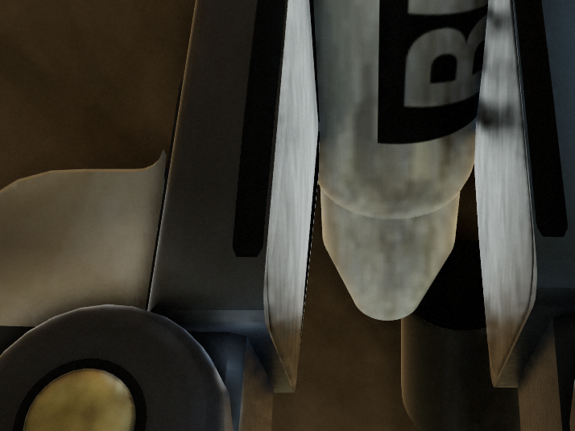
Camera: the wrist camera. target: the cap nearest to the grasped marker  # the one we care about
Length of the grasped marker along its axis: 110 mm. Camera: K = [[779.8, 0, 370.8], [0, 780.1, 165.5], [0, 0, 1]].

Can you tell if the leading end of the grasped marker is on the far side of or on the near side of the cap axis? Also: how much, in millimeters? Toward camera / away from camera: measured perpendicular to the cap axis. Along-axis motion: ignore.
Near side, 4 mm
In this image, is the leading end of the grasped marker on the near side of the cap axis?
Yes
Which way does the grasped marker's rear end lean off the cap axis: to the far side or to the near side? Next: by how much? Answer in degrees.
Far side, 1 degree
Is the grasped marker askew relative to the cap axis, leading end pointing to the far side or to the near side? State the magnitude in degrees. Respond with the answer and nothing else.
Near side, 1 degree
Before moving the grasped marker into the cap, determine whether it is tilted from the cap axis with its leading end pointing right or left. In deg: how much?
Left, 7 degrees
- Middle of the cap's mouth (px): (462,284)
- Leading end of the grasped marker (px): (386,293)
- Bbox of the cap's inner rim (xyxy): [403, 241, 522, 332]
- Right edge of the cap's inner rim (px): (522,278)
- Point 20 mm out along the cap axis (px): (455,160)
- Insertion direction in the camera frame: [0.11, 0.76, 0.64]
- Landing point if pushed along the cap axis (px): (390,318)
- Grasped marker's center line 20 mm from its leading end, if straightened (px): (366,163)
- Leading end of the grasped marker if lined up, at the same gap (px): (461,259)
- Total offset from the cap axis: 10 mm
